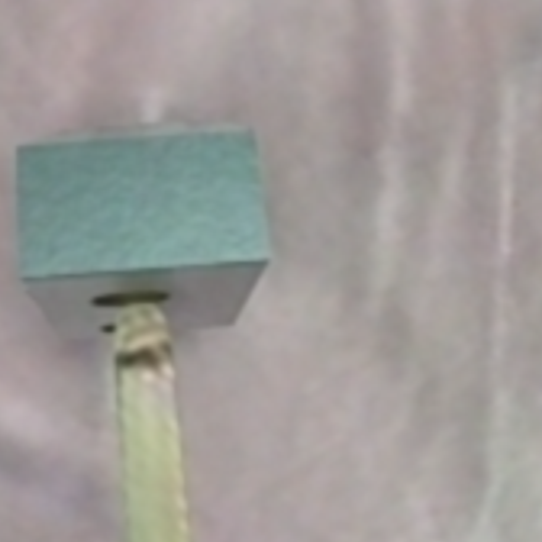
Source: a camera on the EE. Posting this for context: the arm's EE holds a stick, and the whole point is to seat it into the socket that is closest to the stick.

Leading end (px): (139, 308)
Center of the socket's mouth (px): (129, 299)
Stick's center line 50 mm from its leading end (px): (155, 502)
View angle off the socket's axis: 77°
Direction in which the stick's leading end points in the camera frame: [-0.10, -0.92, 0.38]
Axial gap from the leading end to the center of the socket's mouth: 3 mm
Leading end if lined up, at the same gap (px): (130, 309)
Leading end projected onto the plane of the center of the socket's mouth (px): (138, 298)
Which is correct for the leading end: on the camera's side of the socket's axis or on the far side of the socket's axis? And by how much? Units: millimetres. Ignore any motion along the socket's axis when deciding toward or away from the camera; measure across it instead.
Can't tell exactly from this view: probably between 2 mm to the camera's side and 13 mm to the far side. A closer look or another angle would help.
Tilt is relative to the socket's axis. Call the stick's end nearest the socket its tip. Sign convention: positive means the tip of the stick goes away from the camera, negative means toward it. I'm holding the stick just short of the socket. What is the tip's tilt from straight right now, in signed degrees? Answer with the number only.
11
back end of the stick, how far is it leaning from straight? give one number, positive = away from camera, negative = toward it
-11°
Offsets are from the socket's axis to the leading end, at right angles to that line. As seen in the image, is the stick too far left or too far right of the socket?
Too far right
